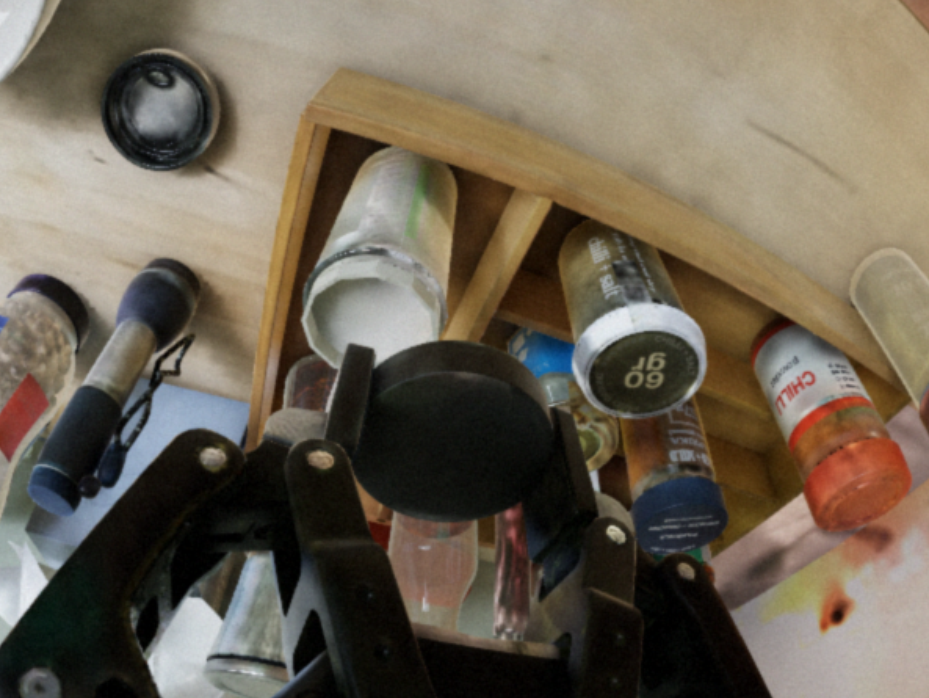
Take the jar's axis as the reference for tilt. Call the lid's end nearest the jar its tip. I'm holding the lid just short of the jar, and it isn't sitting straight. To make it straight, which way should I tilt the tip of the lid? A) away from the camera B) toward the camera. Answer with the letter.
B
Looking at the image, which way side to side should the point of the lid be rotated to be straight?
Right
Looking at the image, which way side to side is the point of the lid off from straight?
Left
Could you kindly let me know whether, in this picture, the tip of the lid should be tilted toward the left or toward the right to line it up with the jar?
The tip should be tilted toward the right.
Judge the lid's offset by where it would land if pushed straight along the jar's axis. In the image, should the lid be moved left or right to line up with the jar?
Left
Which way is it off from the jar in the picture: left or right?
Right
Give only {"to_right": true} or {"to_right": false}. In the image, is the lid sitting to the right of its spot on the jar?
{"to_right": true}
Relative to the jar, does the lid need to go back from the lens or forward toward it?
Back from the lens, 11 mm.
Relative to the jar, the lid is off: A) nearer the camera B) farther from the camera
A
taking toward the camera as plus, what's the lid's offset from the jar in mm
+11 mm
